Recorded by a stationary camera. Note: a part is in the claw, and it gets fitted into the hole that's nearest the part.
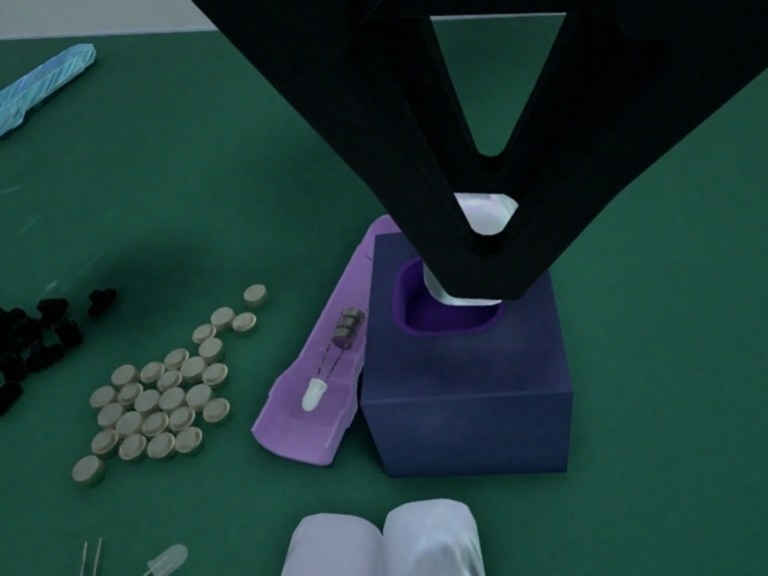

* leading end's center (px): (468, 279)
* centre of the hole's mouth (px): (447, 291)
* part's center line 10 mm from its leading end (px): (470, 246)
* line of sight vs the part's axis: 44 degrees
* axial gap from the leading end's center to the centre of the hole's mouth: 7 mm
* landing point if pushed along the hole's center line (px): (470, 300)
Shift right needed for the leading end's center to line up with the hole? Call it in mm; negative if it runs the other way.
-5
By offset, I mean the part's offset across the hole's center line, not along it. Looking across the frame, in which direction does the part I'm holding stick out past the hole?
To the right.
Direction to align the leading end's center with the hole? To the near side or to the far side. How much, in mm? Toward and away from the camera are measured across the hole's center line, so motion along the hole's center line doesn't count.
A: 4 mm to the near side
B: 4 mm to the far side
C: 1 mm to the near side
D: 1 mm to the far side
B
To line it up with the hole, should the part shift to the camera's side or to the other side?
the other side
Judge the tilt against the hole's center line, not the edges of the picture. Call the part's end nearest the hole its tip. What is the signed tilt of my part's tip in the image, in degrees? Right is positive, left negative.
-7°
